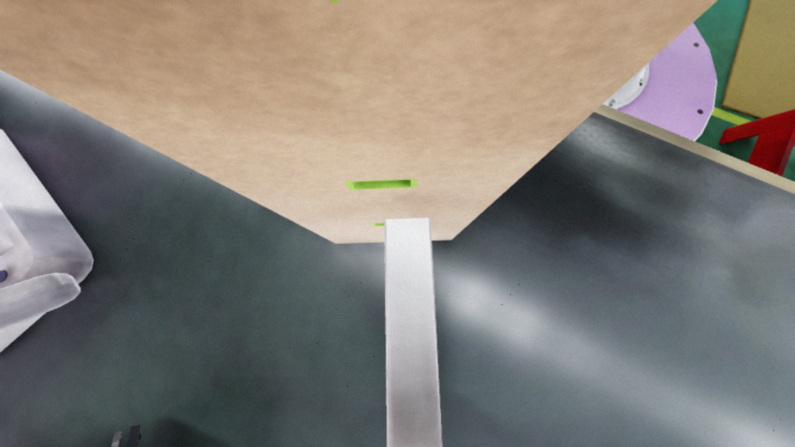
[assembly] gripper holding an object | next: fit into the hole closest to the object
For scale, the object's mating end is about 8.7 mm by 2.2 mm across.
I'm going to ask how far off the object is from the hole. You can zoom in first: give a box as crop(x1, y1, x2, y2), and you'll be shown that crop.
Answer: crop(250, 150, 520, 420)
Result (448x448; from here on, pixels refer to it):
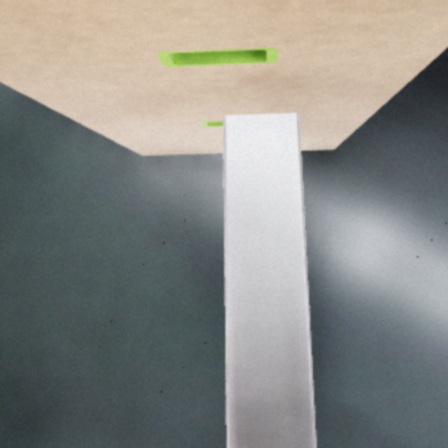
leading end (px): (261, 115)
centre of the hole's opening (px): (218, 57)
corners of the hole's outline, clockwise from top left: (167, 53), (267, 49), (266, 61), (174, 65)
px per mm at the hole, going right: 9.4
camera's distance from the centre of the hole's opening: 4.7 cm
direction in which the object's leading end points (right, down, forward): [-0.02, -0.99, 0.12]
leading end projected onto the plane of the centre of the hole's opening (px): (259, 68)
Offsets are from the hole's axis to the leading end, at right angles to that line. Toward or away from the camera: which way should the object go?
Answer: Toward the camera
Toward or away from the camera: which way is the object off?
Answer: Away from the camera
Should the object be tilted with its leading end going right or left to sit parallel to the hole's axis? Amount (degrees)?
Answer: left, 1 degree
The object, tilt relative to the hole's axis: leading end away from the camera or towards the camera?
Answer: towards
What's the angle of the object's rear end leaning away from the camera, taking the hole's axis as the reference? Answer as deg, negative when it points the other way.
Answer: 5
